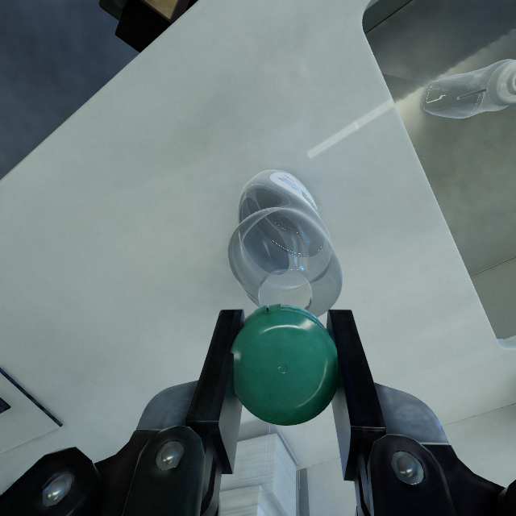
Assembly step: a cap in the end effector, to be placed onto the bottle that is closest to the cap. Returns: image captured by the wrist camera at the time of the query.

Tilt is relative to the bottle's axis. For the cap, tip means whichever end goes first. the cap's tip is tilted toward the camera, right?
no

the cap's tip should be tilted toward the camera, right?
yes

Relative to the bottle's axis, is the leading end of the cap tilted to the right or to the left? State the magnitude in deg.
right, 1 degree

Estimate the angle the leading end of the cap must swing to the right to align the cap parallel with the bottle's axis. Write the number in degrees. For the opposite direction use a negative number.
-1

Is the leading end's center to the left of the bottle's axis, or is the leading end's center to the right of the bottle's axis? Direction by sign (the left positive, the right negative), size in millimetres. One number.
-0.2

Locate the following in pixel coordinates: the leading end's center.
(284,350)

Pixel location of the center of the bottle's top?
(285,292)

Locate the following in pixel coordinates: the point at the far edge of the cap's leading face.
(283,399)

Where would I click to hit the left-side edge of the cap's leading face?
(239,348)

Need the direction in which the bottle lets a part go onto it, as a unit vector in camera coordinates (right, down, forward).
[0.09, -0.37, 0.92]

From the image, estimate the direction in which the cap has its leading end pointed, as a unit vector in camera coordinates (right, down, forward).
[0.11, 0.11, 0.99]

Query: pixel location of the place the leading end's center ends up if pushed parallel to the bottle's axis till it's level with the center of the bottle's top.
(285,292)
